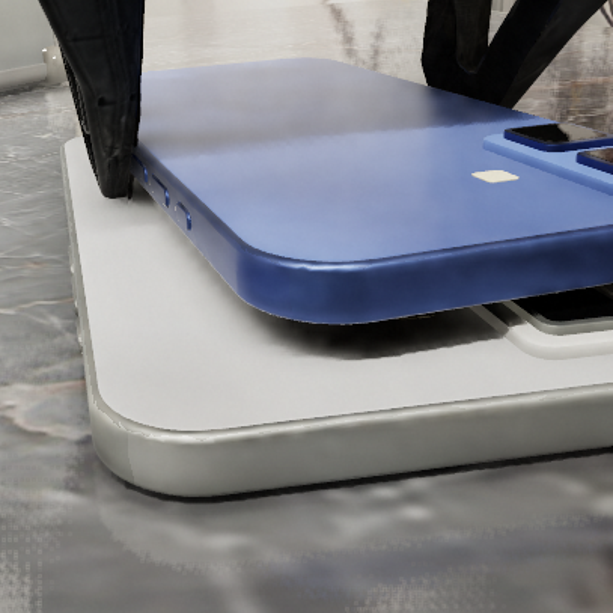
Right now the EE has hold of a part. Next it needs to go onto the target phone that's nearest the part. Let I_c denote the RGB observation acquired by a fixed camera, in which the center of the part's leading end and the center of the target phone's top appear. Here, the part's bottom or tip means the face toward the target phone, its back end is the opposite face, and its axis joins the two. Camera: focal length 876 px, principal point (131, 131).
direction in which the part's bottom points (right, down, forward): [0.06, 0.97, 0.22]
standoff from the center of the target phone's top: 6 mm
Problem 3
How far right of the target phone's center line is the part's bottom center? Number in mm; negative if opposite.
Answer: 8
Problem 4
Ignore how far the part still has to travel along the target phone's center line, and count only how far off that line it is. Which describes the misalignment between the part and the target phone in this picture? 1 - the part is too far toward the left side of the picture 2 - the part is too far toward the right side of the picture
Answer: 2
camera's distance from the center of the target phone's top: 16.3 cm
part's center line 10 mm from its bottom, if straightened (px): (306, 101)
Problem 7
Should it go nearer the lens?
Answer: Yes
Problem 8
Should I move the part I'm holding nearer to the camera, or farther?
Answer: I should move it nearer.
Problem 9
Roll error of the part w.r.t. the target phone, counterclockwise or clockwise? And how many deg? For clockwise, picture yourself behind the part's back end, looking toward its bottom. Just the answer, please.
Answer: counterclockwise, 6°
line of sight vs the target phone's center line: 73°
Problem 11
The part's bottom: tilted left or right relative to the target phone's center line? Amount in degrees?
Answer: 0°
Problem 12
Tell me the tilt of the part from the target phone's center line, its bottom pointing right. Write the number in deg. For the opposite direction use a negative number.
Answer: 0
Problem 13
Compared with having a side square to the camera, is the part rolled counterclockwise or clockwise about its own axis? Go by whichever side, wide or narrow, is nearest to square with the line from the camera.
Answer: counterclockwise
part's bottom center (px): (307, 152)
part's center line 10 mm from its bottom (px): (306, 101)
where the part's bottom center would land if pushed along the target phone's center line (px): (308, 181)
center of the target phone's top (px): (263, 201)
